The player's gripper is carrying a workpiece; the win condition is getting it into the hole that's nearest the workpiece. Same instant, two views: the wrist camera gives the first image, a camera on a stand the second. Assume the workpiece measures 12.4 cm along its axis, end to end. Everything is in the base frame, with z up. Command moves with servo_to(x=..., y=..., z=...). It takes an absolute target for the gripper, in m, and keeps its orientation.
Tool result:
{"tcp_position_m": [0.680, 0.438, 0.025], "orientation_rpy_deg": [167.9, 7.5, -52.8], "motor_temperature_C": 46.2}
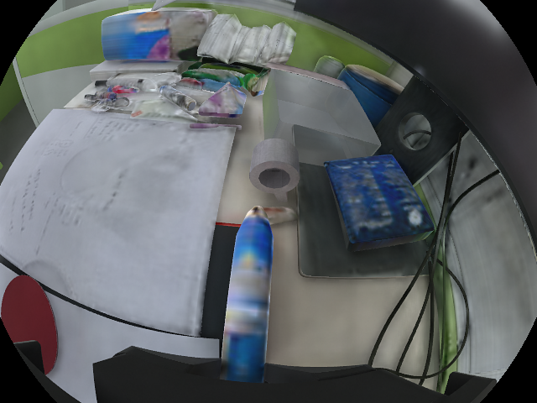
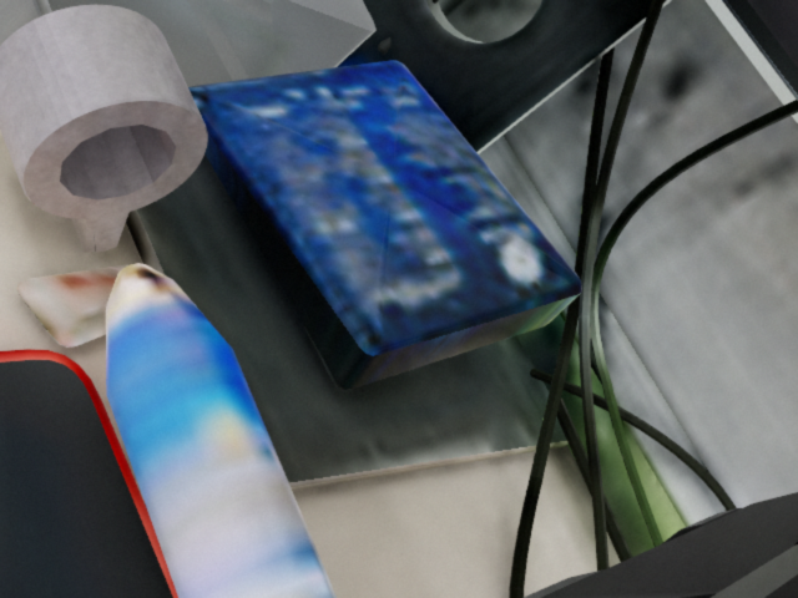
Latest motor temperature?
46.2 C

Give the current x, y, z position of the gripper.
[0.680, 0.438, 0.025]

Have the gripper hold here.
servo_to(x=0.680, y=0.438, z=0.025)
